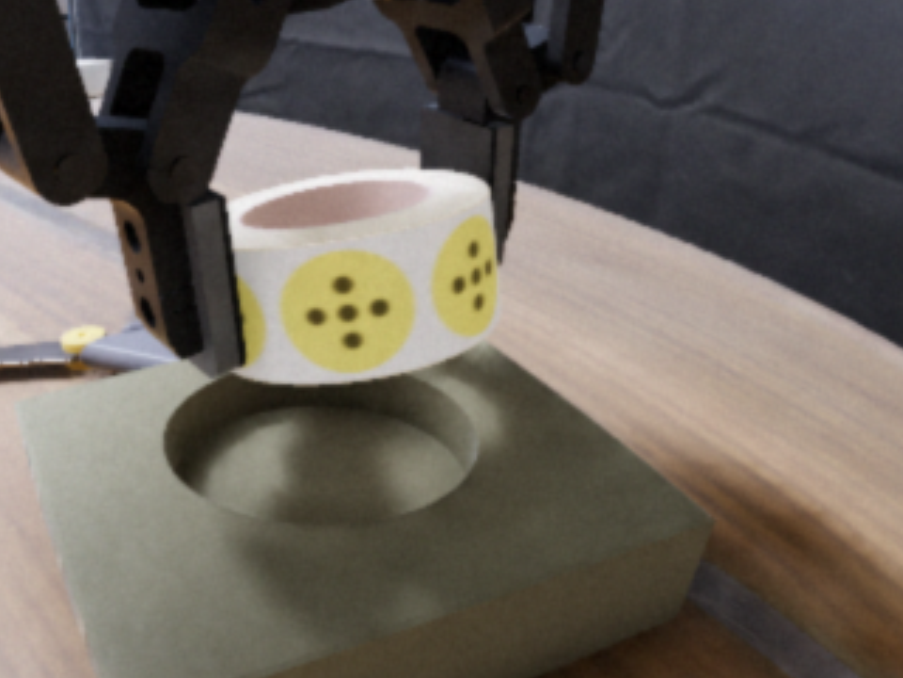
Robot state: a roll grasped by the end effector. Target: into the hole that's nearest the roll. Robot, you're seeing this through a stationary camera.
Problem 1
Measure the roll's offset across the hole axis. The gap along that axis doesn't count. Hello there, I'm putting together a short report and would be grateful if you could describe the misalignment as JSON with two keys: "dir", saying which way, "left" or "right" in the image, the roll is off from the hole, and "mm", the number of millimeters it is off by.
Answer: {"dir": "right", "mm": 7.1}

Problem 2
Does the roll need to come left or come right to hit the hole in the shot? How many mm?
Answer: Left, 7.1 mm

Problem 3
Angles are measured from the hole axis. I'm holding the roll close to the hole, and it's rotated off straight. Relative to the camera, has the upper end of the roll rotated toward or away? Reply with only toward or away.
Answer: away

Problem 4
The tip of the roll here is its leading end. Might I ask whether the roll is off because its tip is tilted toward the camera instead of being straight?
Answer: Yes

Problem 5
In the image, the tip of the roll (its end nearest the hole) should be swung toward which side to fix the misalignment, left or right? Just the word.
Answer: left

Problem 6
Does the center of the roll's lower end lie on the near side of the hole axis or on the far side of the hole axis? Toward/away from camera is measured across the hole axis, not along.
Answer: Far side

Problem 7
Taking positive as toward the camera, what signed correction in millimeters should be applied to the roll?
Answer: +16.3 mm

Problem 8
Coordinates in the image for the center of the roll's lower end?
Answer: [355, 321]

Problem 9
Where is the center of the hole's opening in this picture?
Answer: [320, 428]

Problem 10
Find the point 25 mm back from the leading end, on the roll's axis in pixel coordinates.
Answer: [336, 212]

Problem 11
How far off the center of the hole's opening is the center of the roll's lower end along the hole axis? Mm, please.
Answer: 18.0 mm

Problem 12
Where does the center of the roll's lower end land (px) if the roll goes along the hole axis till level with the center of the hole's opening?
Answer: [353, 392]
